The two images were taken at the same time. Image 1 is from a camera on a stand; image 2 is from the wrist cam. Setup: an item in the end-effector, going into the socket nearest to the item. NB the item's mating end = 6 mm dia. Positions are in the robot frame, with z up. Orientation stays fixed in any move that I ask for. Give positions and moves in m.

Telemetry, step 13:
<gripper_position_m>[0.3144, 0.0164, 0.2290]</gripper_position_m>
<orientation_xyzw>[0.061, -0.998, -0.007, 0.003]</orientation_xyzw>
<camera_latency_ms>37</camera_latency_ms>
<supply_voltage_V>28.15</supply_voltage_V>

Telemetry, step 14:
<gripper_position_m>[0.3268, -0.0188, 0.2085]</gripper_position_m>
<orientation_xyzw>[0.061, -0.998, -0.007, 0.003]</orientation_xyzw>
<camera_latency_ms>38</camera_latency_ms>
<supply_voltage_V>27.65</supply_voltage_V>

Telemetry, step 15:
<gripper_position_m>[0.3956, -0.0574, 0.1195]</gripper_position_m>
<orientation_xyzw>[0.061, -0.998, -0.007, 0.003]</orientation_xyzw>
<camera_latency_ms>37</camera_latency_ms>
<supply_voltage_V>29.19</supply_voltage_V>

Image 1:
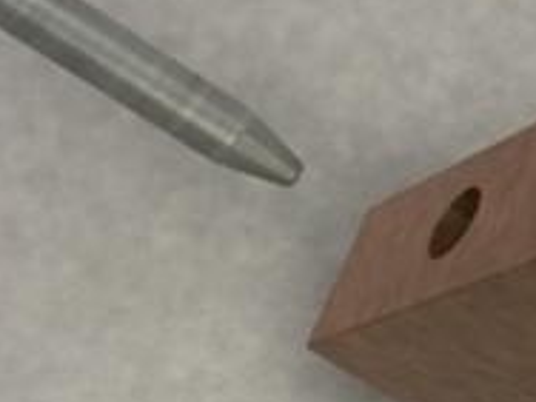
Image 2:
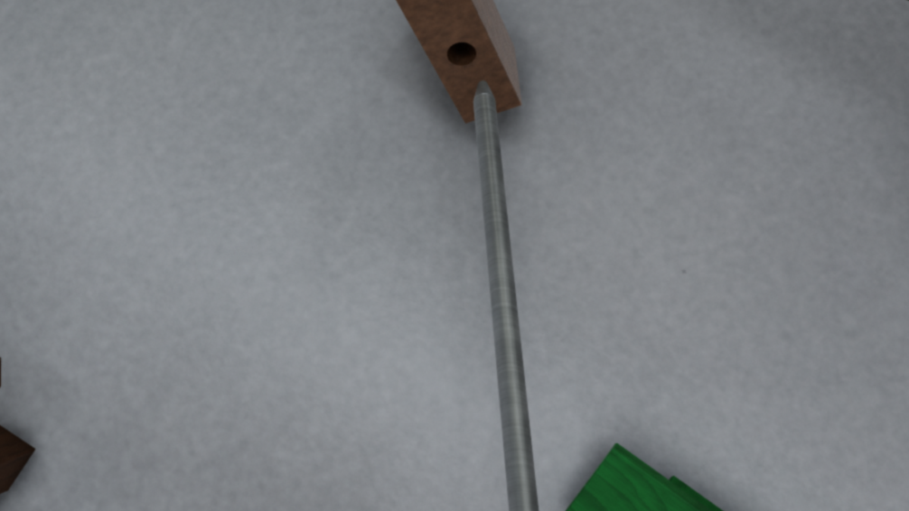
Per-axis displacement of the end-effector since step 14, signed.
[0.0688, -0.0386, -0.0890]
